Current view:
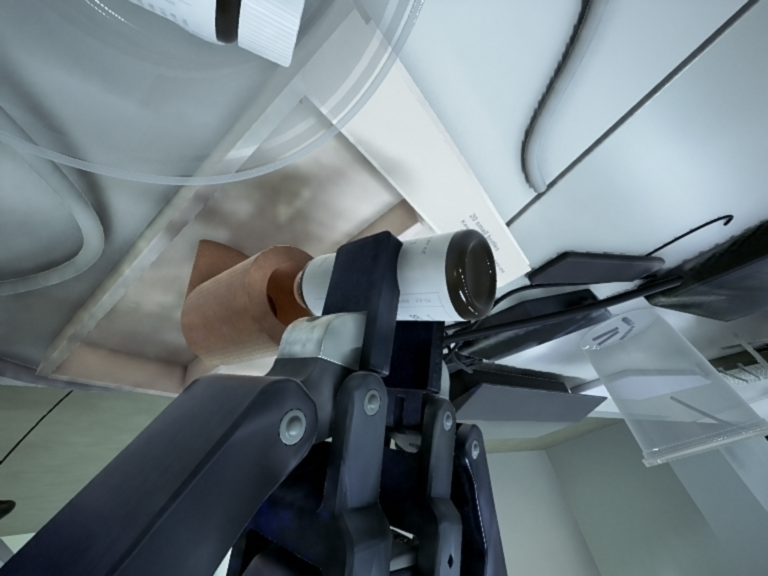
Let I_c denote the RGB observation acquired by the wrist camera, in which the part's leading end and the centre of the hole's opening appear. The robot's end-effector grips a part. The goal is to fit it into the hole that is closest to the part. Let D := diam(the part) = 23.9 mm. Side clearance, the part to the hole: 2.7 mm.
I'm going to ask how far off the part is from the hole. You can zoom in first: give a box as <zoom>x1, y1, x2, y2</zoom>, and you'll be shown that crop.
<zoom>90, 20, 460, 390</zoom>
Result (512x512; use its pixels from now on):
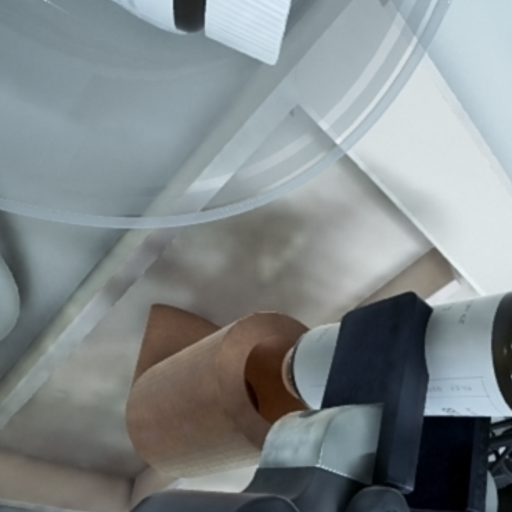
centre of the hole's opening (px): [286, 382]
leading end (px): [305, 371]
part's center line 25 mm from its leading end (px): [368, 366]
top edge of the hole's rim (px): [269, 337]
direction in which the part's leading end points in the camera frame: [-0.77, 0.05, 0.64]
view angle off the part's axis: 37.4°
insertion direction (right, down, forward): [-0.79, 0.24, 0.57]
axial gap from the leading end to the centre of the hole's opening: 13 mm
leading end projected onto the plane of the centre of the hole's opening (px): [277, 382]
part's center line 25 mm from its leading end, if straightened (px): [371, 347]
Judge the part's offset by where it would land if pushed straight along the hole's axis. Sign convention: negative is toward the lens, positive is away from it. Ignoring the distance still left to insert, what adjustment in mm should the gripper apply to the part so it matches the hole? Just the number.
3
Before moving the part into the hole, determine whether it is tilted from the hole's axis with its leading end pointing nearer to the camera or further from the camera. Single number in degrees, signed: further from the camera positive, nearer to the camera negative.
6.8
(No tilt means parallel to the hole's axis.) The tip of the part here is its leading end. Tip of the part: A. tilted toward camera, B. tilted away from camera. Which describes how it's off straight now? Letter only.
B
